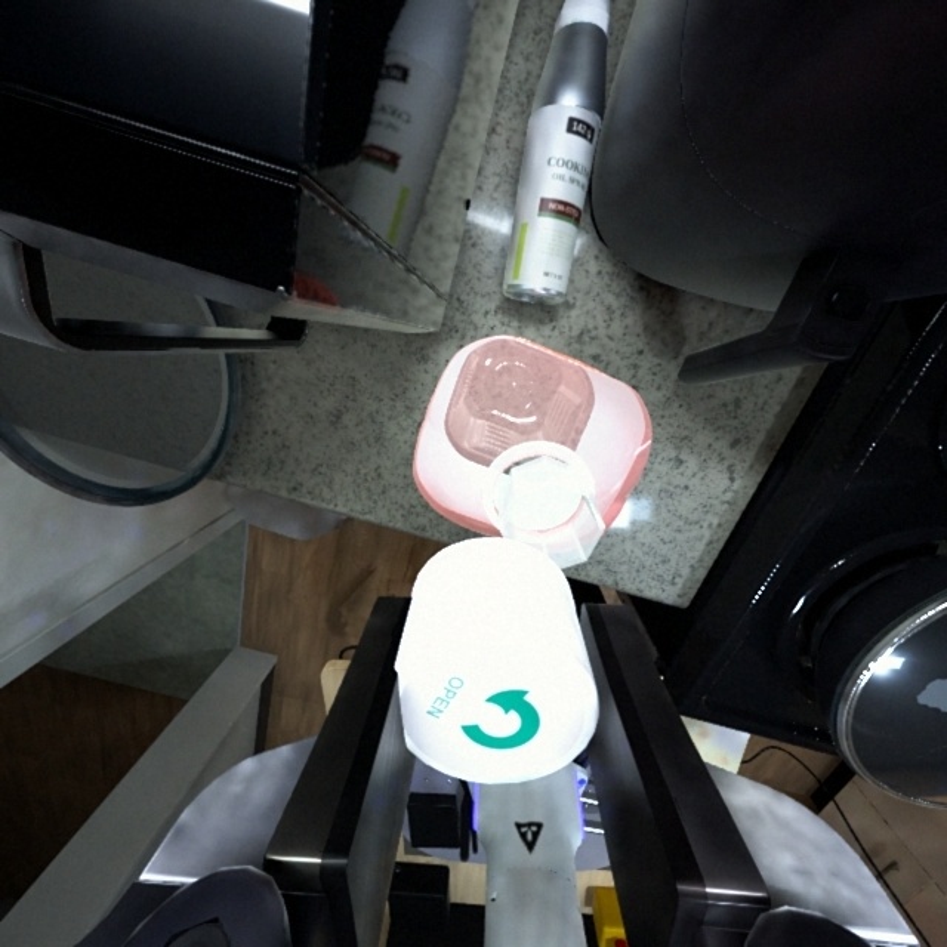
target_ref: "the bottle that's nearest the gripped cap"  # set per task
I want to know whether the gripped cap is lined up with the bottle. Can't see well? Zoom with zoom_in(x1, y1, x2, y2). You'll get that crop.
zoom_in(260, 390, 690, 820)
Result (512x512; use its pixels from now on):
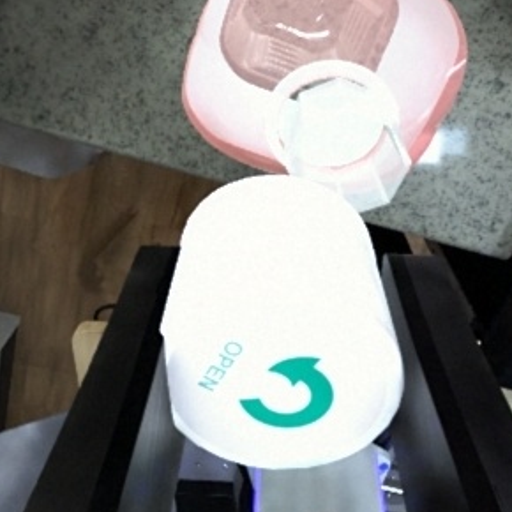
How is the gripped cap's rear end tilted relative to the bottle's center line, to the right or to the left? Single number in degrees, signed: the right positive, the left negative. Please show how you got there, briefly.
Leading end at [275, 256]
20 mm back along its center line: [273, 365]
If it were straight, that would be at [272, 365]
The difference has a component of 0.7 px to the right
At about 8.19 px/mm, that's 0.7 / 8.19 = 0.1 mm
Its rear end leans asin(0.1 / 20) = 0° that way
Answer: 0
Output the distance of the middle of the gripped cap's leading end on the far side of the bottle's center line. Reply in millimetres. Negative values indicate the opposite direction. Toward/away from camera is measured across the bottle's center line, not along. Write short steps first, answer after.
Leading end at [275, 256], bottle at [347, 163]
Gap along the axis ≈ 20.4 mm
Pushed straight on, it lands at [277, 190]
Its miss has a component of 20.4 px further from the camera
Scale that way ≈ 4.37 px/mm
Offset = 20.4 / 4.37 = 4.7 mm
Answer: 4.7
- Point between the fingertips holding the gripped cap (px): [285, 297]
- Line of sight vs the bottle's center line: 28°
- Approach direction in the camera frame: [0.06, -0.33, 0.94]
